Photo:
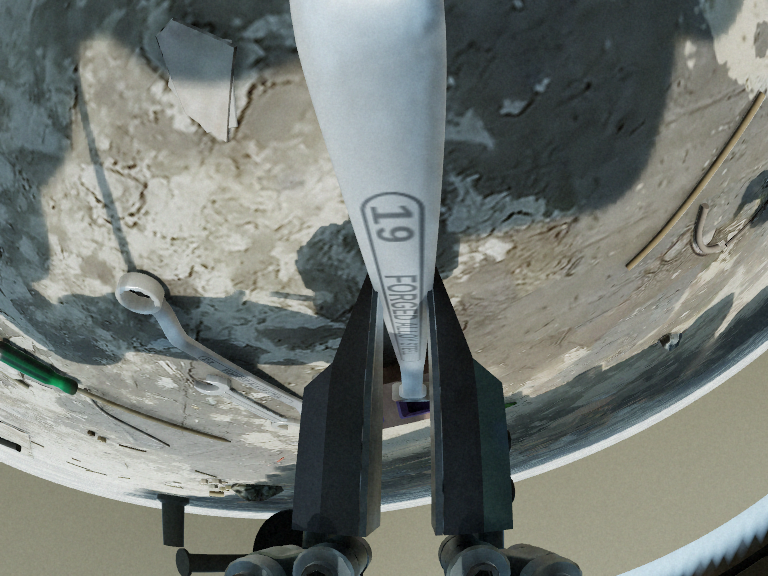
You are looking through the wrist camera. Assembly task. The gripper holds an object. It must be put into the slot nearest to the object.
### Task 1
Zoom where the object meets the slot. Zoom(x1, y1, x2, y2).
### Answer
zoom(350, 350, 450, 450)
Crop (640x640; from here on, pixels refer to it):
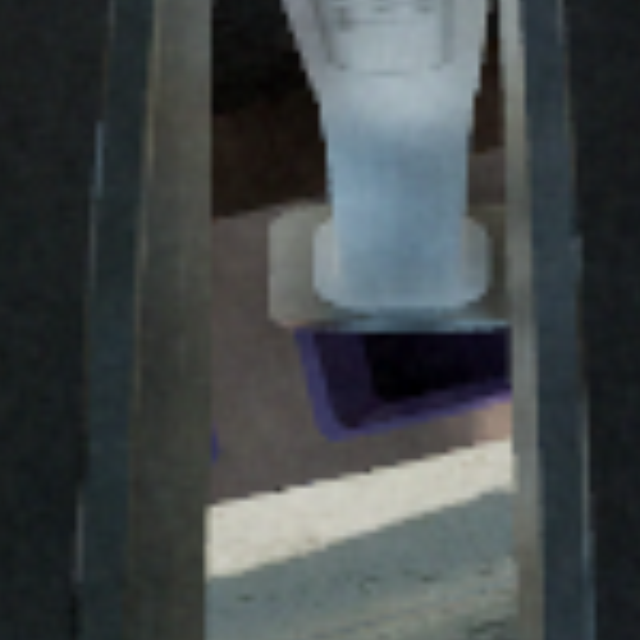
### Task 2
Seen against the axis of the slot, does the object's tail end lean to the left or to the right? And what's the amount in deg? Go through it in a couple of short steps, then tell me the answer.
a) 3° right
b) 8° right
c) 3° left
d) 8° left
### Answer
Leading end at (403,279)
50 mm back along its center line: (397,229)
If it were straight, that would be at (315,307)
The difference has a component of 80.7 px to the right
At about 12.25 px/mm, that's 80.7 / 12.25 = 6.6 mm
Its tail end leans asin(6.6 / 50) = 8° that way, so its leading end points to the left
So: b
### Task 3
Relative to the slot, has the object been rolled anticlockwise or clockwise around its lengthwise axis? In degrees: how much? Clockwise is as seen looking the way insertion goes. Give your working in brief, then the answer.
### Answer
Across its leading end, its midline runs from (346,279) to (461,279)
Matched to the slot, that would run from (347,292) to (459,265)
So it's rolled about 13° clockwise
So: 13° clockwise
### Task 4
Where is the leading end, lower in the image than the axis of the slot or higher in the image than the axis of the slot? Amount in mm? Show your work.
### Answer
Leading end at (403,279), slot at (443,346)
Gap along the axis ≈ 21.7 mm
Pushed straight in, it lands at (431,270)
Its miss has a component of 75.9 px toward the top of the picture
Scale that way ≈ 8.72 px/mm
Offset = 75.9 / 8.72 = 8.7 mm
So: 8.7 mm higher
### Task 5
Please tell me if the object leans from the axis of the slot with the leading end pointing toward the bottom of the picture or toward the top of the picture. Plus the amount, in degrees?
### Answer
7° down
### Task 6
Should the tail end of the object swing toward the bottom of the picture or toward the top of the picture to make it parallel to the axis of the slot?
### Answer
Down
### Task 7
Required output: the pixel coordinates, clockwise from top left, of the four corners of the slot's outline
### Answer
(309,316), (550,256), (580,374), (337,432)
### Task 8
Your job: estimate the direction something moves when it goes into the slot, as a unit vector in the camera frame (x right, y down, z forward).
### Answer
[0.22, 0.26, 0.94]
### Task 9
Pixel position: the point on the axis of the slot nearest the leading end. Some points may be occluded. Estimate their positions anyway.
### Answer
(417,362)
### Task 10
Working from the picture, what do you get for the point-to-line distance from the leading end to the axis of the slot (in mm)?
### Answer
8.8
